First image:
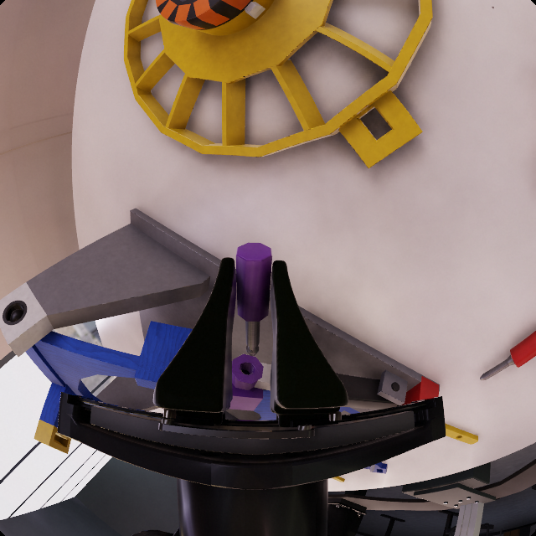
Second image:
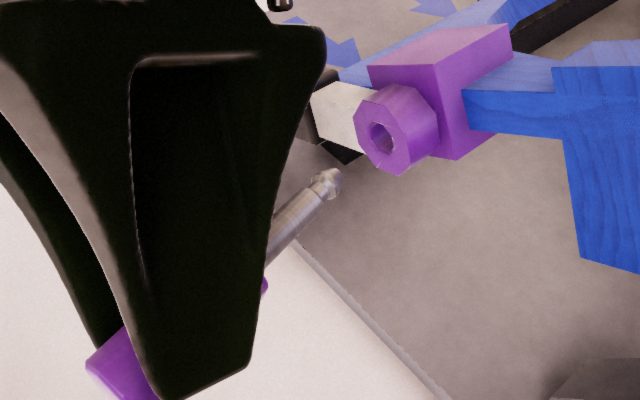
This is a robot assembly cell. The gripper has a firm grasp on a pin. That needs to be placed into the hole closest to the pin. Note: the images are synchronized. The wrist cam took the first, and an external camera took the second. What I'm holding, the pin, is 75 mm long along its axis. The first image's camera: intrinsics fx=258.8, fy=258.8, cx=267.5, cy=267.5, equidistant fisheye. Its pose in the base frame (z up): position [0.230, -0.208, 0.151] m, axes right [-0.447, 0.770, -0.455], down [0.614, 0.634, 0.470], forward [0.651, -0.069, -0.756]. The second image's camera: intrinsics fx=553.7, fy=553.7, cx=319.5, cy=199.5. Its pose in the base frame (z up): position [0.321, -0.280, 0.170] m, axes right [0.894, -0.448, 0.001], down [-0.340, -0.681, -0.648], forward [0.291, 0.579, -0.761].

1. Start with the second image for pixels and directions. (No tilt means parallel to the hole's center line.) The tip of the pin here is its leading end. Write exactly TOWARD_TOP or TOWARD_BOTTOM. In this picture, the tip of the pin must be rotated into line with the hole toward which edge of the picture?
TOWARD_BOTTOM
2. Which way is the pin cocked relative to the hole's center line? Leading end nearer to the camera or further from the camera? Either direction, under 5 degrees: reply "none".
Further
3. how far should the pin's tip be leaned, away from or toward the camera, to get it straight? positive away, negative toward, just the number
-8.8°
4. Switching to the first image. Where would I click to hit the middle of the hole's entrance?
(247, 368)
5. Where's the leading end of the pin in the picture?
(252, 353)
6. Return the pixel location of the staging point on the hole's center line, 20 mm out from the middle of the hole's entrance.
(253, 353)
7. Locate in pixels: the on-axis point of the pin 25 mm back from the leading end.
(252, 327)
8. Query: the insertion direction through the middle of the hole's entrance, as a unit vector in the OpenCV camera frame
[-0.26, 0.76, 0.60]
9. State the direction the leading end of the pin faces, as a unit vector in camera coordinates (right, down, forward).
[-0.05, 0.83, 0.56]
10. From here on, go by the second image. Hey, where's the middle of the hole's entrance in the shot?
(380, 138)
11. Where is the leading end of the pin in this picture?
(337, 173)
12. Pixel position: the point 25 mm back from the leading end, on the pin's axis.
(277, 232)
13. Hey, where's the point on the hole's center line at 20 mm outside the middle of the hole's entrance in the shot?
(325, 173)
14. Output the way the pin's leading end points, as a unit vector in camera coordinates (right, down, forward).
[0.60, -0.60, 0.53]
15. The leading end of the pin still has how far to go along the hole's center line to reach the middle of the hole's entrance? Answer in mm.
17 mm
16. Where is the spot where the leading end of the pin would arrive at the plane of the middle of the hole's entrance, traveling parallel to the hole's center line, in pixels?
(382, 144)
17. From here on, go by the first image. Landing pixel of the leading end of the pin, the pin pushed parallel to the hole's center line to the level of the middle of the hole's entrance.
(247, 366)
